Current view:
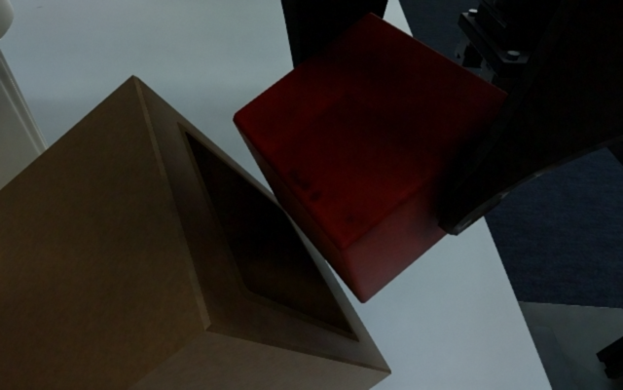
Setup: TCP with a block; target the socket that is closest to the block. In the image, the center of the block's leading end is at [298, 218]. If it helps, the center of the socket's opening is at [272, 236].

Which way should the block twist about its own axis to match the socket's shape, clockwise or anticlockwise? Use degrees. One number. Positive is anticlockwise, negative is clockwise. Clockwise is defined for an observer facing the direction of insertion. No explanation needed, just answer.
-9

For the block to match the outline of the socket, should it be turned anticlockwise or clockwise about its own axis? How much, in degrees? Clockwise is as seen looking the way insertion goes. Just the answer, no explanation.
clockwise, 9 degrees

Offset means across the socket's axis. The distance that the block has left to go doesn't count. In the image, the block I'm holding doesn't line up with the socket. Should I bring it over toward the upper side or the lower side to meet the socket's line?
upper

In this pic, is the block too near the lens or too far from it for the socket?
Too far

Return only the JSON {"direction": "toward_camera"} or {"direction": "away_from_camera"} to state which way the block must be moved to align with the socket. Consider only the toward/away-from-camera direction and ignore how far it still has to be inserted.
{"direction": "toward_camera"}

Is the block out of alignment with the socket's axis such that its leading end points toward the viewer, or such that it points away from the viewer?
toward

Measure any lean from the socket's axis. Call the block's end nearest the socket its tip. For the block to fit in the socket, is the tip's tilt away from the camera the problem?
No
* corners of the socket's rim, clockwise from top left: [182, 127], [284, 211], [354, 334], [246, 289]
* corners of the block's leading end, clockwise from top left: [221, 113], [340, 251], [362, 306], [277, 202]
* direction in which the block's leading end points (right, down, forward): [-0.79, 0.60, -0.14]
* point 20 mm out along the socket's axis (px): [328, 192]
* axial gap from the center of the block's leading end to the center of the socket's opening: 8.6 mm
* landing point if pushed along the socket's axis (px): [275, 236]
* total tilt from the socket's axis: 13 degrees
